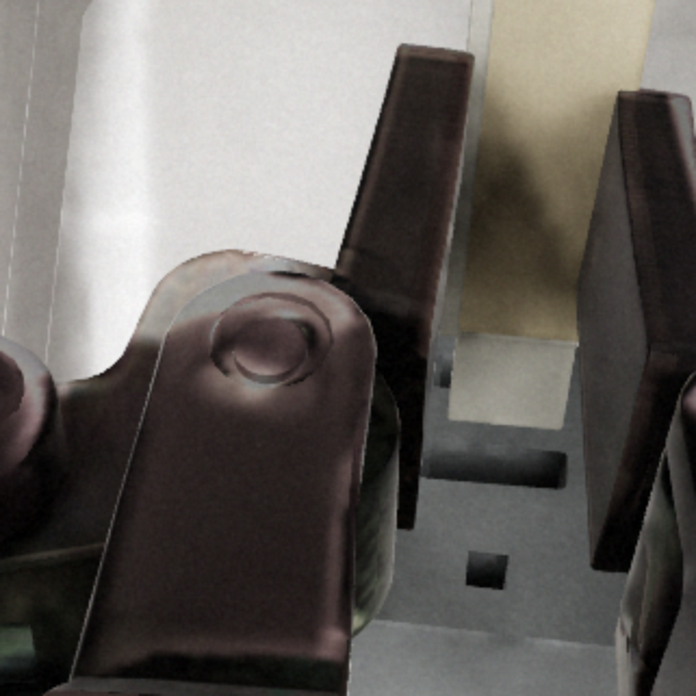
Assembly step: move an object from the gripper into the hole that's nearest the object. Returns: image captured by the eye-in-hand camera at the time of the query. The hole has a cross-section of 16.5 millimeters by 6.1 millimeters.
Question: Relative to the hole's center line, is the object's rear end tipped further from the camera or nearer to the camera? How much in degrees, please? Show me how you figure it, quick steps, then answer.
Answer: Leading end at (505, 415)
30 mm back along its center line: (537, 174)
If it were straight, that would be at (540, 185)
The difference has a component of 10.1 px further from the camera
At about 6.23 px/mm, that's 10.1 / 6.23 = 1.6 mm
Its rear end leans asin(1.6 / 30) = 3° that way, so its leading end points nearer to the camera
Answer: 3° further
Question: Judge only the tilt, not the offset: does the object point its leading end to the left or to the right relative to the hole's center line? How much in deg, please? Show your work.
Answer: Leading end at (505, 415)
30 mm back along its center line: (537, 174)
If it were straight, that would be at (540, 185)
The difference has a component of 3.9 px to the left
At about 10.88 px/mm, that's 3.9 / 10.88 = 0.4 mm
Its rear end leans asin(0.4 / 30) = 1° that way, so its leading end points to the right
Answer: 1° right
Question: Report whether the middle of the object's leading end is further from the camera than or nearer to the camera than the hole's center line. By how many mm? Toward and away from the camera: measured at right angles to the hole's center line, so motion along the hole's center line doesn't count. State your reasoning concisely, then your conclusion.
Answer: Leading end at (505, 415), hole at (494, 464)
Gap along the axis ≈ 12.2 mm
Pushed straight in, it lands at (493, 493)
Its miss has a component of 28.4 px nearer to the camera
Scale that way ≈ 6.98 px/mm
Offset = 28.4 / 6.98 = 4.1 mm
Answer: 4.1 mm nearer
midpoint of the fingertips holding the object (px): (540, 149)
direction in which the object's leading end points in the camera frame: [-0.09, 0.86, 0.50]
